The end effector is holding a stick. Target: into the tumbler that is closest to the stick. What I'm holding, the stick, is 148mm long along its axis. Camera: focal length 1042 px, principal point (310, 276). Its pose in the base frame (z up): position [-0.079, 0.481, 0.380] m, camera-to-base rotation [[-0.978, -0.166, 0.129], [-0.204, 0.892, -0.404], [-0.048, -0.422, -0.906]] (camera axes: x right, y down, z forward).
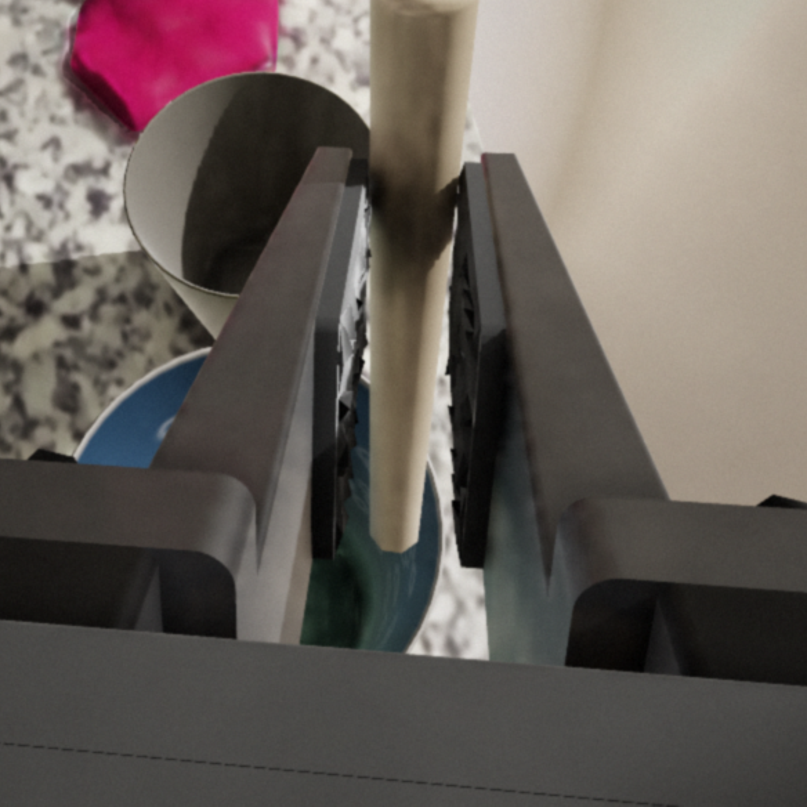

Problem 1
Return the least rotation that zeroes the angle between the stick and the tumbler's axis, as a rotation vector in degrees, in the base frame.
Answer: [-8, -2, 0]

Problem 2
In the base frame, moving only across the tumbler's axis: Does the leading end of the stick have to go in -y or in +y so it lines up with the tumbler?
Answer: +y

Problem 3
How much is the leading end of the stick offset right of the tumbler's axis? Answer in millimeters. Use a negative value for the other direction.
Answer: +33.3

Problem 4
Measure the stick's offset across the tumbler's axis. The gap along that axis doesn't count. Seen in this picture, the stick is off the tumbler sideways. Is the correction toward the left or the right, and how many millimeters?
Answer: Toward the left, 33.3 mm

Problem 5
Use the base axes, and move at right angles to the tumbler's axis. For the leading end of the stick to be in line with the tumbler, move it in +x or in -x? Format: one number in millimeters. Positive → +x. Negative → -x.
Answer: +33.2

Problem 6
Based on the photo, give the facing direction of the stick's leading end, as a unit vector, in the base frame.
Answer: [-0.03, 0.14, -0.99]

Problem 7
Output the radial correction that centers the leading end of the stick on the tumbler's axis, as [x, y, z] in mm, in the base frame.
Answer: [33.2, 3.8, 0.0]

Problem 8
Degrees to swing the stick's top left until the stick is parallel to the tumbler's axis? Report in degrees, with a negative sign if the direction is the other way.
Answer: 0

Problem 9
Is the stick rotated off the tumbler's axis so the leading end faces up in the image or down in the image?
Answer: down

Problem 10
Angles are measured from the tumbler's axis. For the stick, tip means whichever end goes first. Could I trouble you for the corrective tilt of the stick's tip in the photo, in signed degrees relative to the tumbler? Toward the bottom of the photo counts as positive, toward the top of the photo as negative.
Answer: -8°

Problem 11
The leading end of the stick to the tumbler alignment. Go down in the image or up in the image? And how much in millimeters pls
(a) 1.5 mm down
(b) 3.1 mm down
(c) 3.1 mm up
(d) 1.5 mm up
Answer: c

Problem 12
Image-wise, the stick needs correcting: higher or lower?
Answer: Higher
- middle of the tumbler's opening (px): (245, 527)
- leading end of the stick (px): (394, 528)
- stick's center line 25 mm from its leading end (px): (397, 483)
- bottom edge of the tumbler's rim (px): (239, 738)
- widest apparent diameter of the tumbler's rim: 395 px
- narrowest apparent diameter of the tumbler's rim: 379 px
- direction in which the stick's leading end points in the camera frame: [0.05, 0.55, 0.83]
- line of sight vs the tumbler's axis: 13 degrees

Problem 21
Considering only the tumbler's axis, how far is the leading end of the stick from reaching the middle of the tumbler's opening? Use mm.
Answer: Hard to tell from nearly end-on: roughly 0 to 22 mm. A side view would help.
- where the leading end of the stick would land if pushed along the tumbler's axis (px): (393, 539)
